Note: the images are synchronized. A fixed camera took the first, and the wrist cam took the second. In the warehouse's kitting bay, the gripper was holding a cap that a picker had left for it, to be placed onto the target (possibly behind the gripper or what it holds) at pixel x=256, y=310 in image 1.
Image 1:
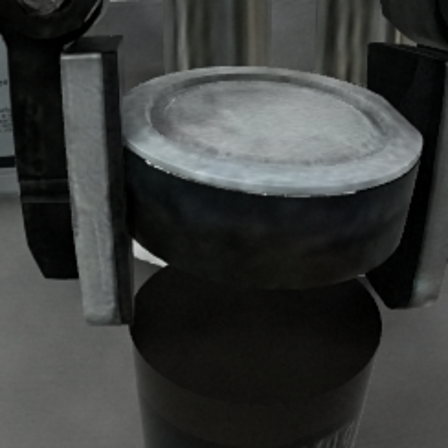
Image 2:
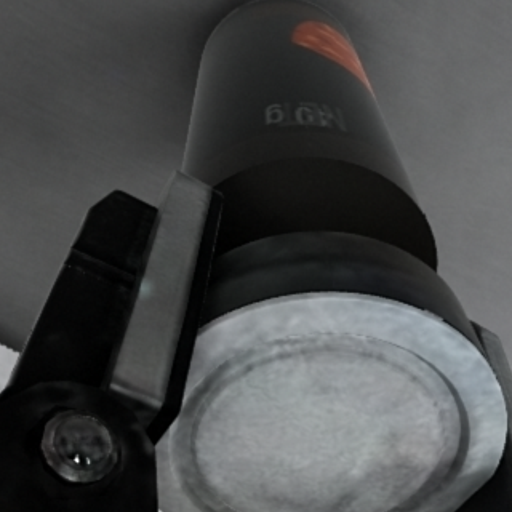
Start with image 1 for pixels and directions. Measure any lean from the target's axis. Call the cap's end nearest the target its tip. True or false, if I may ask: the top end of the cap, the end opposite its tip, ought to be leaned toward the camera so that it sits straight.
False

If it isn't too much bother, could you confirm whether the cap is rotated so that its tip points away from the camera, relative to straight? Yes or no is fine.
Yes

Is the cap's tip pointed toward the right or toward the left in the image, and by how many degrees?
Toward the left, 3°

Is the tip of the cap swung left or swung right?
It's swung left.
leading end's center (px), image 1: [261, 197]
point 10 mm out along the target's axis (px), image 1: [259, 257]
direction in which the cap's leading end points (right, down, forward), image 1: [-0.01, 0.85, 0.53]
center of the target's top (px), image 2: [300, 282]
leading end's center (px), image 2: [309, 375]
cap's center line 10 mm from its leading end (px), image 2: [316, 433]
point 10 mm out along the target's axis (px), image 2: [305, 325]
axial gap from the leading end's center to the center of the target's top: 19.6 mm
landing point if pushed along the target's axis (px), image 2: [299, 282]
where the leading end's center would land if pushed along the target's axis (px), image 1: [256, 309]
